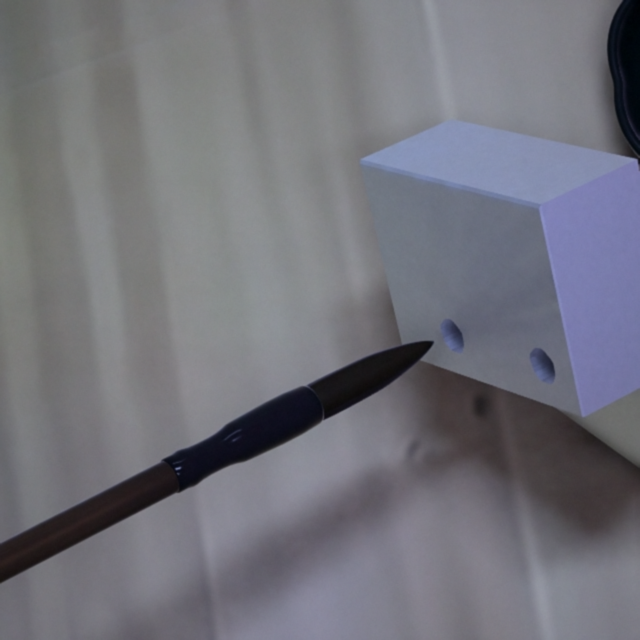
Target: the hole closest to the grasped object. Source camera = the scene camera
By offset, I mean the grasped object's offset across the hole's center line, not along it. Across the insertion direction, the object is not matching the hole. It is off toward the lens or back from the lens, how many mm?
Back from the lens, 6.6 mm.

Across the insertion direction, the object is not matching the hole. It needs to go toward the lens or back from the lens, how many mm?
Toward the lens, 6.6 mm.
